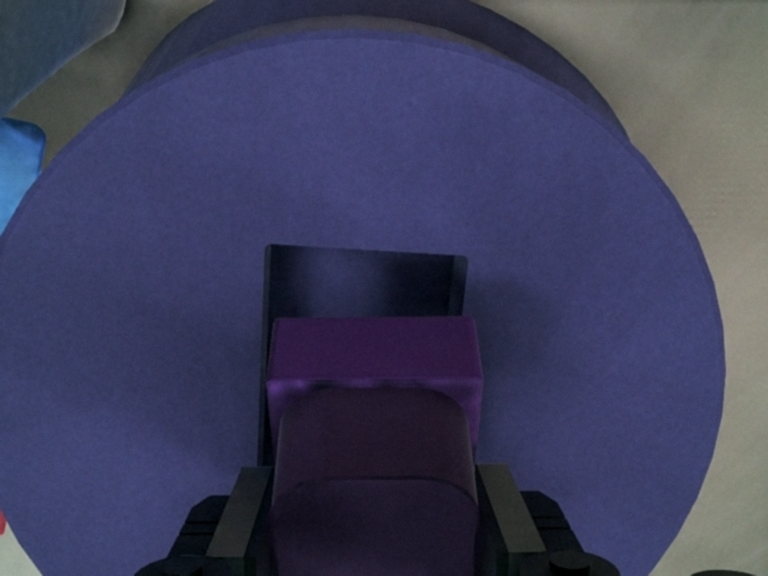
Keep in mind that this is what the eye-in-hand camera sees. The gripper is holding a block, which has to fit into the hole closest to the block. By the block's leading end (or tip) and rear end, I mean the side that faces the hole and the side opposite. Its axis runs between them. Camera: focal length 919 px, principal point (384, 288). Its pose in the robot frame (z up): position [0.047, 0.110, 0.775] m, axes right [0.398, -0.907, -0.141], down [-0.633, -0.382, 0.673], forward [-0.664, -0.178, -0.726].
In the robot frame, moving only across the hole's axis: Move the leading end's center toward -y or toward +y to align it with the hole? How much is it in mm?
+y, 3 mm
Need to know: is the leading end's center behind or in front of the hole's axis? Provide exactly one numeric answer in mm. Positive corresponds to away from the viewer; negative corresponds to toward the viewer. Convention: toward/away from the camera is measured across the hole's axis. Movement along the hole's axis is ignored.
0
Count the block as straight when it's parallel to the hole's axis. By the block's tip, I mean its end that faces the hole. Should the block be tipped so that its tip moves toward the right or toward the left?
Its tip should move toward the left.
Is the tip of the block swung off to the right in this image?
Yes.
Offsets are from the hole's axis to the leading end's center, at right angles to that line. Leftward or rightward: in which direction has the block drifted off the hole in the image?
Rightward
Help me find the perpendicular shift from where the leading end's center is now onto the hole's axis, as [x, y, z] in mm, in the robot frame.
[-1.1, 3.2, 0.5]
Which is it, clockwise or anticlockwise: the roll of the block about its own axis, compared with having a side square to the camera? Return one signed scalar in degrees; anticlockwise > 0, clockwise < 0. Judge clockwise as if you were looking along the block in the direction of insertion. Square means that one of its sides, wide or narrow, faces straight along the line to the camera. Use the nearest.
0
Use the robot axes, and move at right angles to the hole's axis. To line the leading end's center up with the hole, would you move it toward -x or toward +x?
-x
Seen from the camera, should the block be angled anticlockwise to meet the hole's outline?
No
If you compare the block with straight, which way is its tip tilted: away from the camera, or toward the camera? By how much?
Toward the camera, 18 degrees
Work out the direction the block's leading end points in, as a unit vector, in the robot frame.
[-0.14, 0.11, -0.98]
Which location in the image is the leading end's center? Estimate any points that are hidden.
(374, 450)
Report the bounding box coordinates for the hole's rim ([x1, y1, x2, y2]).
[252, 242, 468, 571]
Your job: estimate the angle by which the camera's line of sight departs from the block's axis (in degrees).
48°
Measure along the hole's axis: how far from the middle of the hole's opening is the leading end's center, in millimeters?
12 mm
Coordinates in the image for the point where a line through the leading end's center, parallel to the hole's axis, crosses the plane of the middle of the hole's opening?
(372, 419)
